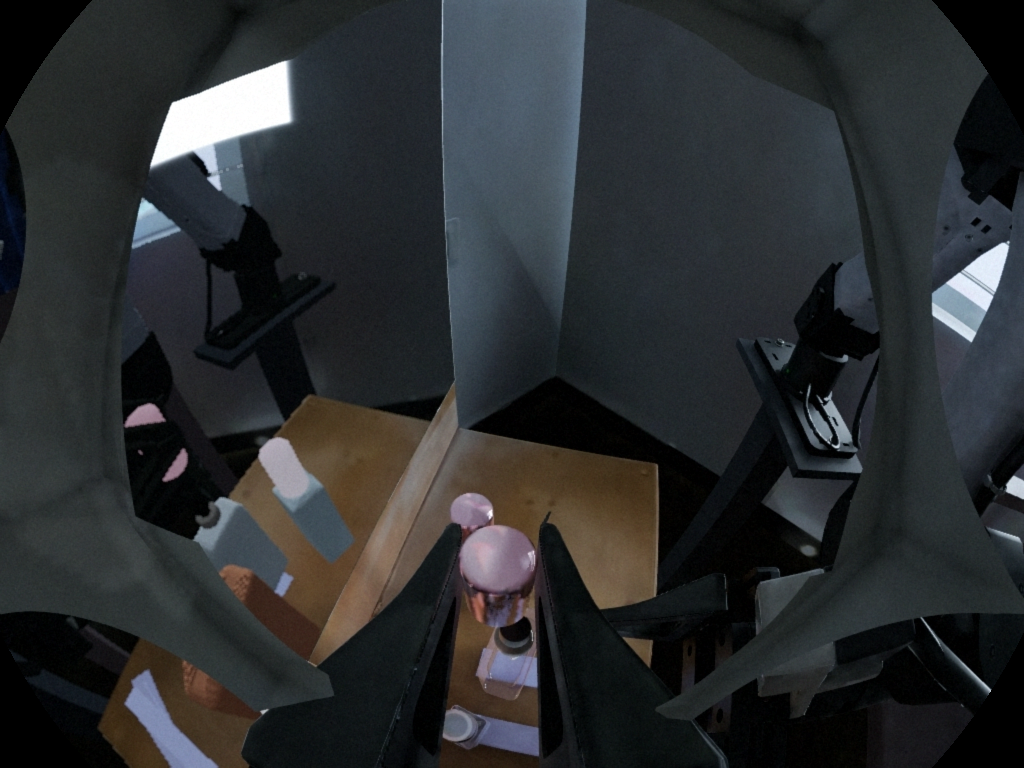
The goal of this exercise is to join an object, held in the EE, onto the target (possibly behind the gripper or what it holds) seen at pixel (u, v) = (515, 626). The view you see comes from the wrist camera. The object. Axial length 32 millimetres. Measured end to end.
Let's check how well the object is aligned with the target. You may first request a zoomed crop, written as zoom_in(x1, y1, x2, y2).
zoom_in(430, 510, 580, 660)
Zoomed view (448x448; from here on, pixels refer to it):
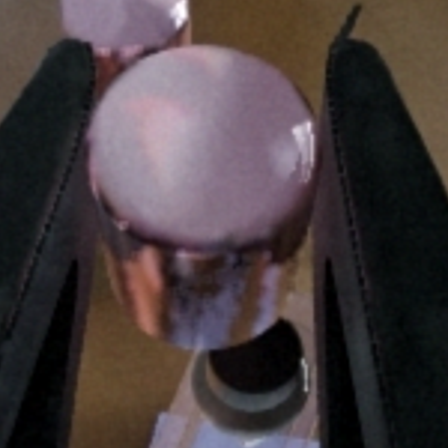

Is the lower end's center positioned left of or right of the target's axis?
Left

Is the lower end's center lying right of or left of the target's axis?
Left
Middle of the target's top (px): (255, 349)
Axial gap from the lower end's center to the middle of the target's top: 26.2 mm
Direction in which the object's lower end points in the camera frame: [-0.03, 0.77, 0.63]
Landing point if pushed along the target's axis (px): (204, 333)
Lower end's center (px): (204, 263)

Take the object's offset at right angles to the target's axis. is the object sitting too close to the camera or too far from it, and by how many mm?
too far from the camera, 1.7 mm

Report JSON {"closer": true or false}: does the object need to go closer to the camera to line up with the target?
{"closer": true}
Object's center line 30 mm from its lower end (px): (203, 140)
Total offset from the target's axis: 6.4 mm
